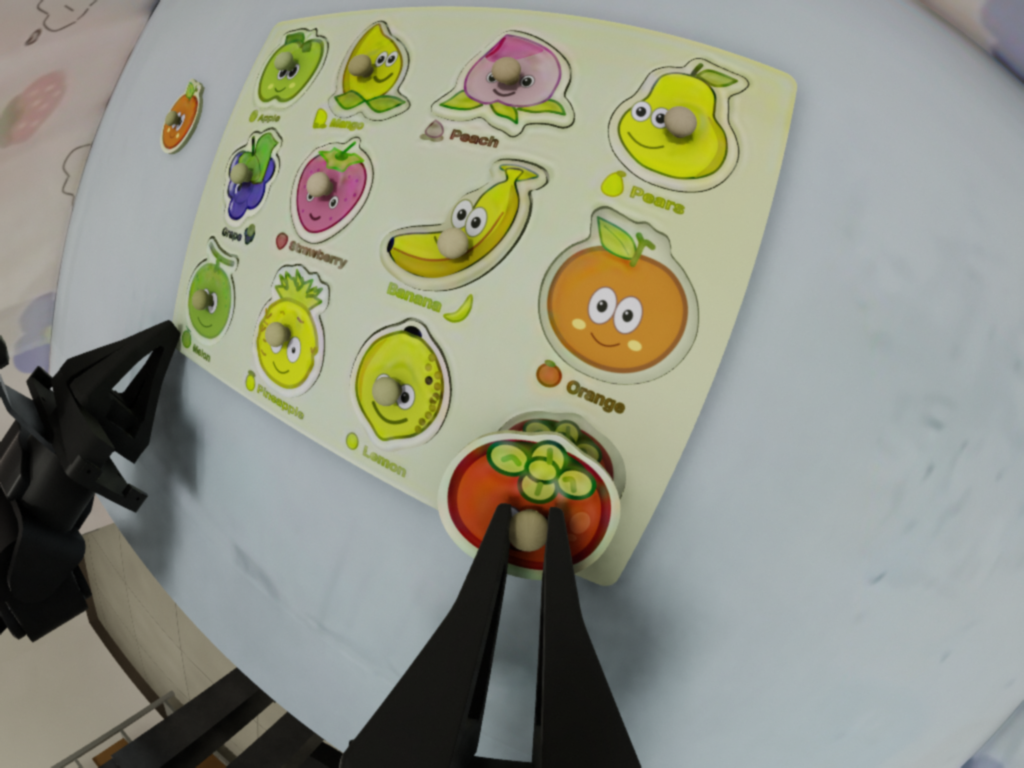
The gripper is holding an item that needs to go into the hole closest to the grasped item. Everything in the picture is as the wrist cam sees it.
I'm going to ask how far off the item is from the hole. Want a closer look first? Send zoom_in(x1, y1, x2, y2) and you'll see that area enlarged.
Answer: zoom_in(410, 320, 720, 630)
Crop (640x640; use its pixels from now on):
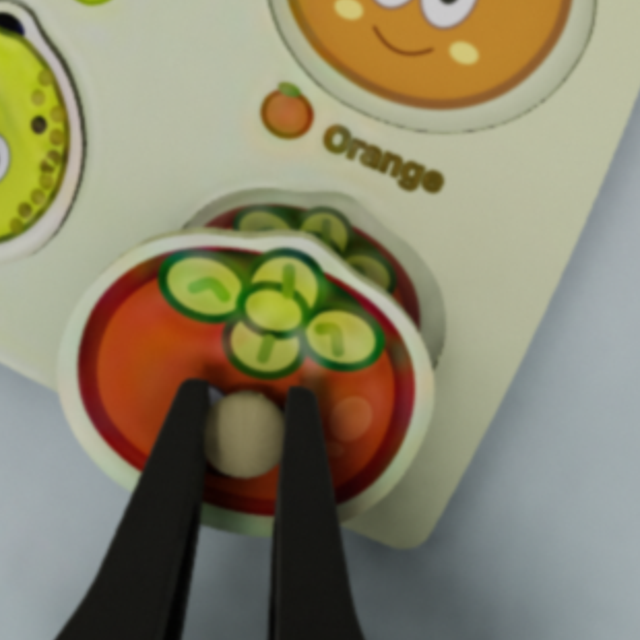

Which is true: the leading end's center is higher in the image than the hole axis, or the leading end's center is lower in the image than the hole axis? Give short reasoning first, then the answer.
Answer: Leading end at (245, 382), hole at (296, 319)
Gap along the axis ≈ 38.7 mm
Pushed straight in, it lands at (296, 308)
Its miss has a component of 10.8 px toward the top of the picture
Scale that way ≈ 5.17 px/mm
Offset = 10.8 / 5.17 = 2.1 mm
=> Higher

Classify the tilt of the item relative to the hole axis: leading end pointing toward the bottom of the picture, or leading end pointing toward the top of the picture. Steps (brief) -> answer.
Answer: Leading end at (245, 382)
10 mm back along its center line: (240, 411)
If it were straight, that would be at (226, 407)
The difference has a component of 2.8 px toward the bottom of the picture
At about 6.77 px/mm, that's 2.8 / 6.77 = 0.4 mm
Its rear end leans asin(0.4 / 10) = 2° that way, so its leading end points toward the top of the picture
=> Up

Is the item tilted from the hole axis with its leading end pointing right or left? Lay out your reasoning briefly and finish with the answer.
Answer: Leading end at (245, 382)
10 mm back along its center line: (240, 411)
If it were straight, that would be at (226, 407)
The difference has a component of 13.1 px right
At about 7.26 px/mm, that's 13.1 / 7.26 = 1.8 mm
Its rear end leans asin(1.8 / 10) = 10° that way, so its leading end points left
=> Left
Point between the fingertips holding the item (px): (248, 398)
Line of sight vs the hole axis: 20 degrees
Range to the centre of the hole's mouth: 17.0 cm
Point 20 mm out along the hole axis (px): (272, 354)
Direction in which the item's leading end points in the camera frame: [0.10, -0.14, 0.99]
